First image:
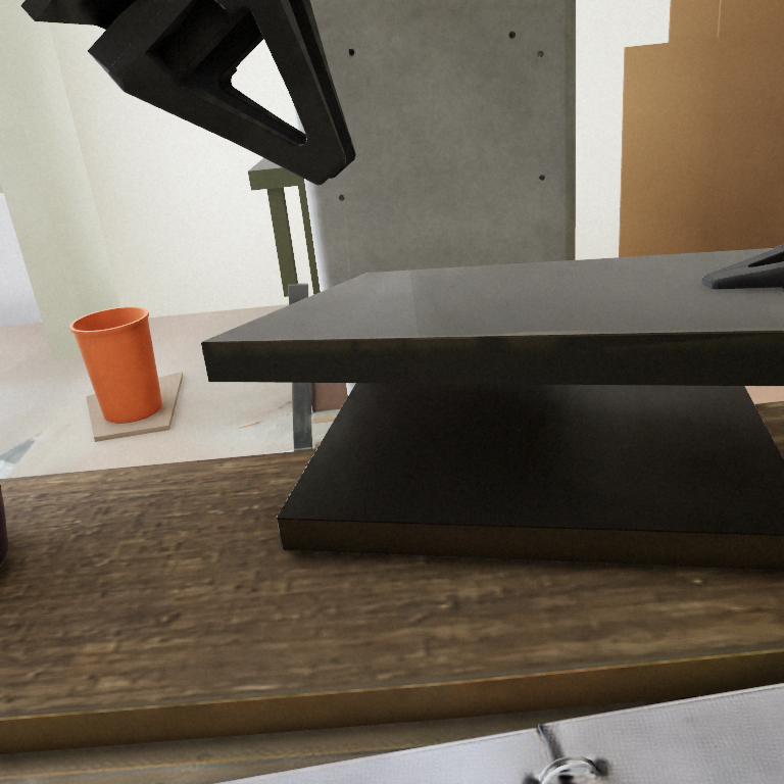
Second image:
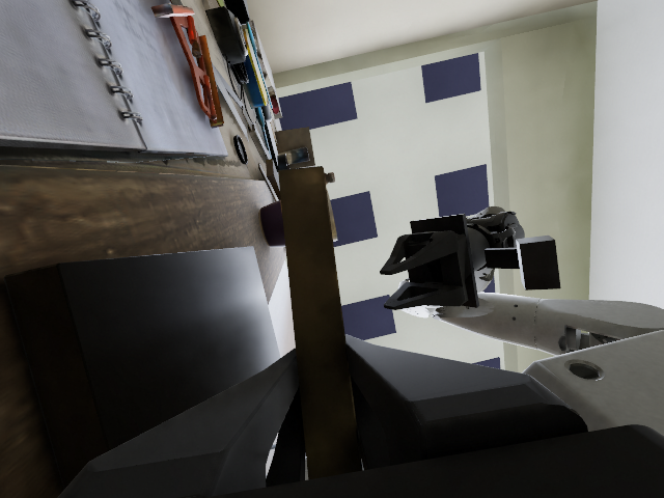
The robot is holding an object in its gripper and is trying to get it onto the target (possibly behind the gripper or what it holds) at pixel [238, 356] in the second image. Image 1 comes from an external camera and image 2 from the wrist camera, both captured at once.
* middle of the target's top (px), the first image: [534, 432]
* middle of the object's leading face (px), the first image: [510, 329]
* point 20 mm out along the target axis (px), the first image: [533, 391]
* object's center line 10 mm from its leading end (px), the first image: [508, 305]
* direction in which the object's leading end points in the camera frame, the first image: [0.12, 0.95, 0.29]
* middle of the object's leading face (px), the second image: [311, 340]
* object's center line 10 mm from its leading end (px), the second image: [325, 338]
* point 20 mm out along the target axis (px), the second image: [269, 348]
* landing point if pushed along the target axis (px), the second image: [244, 355]
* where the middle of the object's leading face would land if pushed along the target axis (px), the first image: [513, 427]
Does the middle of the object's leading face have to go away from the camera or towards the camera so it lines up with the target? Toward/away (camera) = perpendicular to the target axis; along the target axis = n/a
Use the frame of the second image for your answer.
towards
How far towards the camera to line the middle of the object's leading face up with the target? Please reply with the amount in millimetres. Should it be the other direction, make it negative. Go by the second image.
10.1
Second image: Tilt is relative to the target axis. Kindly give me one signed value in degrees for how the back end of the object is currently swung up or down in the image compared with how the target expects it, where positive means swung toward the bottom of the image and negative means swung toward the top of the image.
+5°
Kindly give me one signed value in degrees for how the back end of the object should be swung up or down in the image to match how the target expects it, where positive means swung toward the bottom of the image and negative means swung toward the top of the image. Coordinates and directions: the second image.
-5°
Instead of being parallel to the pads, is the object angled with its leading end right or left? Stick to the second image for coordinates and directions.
left
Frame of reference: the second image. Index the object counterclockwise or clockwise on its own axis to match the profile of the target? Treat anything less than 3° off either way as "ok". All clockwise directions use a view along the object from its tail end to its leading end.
counterclockwise
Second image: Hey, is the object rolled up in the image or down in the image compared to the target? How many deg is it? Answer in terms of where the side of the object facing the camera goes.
11° up
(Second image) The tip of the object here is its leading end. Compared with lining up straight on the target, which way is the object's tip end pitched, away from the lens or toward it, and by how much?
Toward the lens, 5°
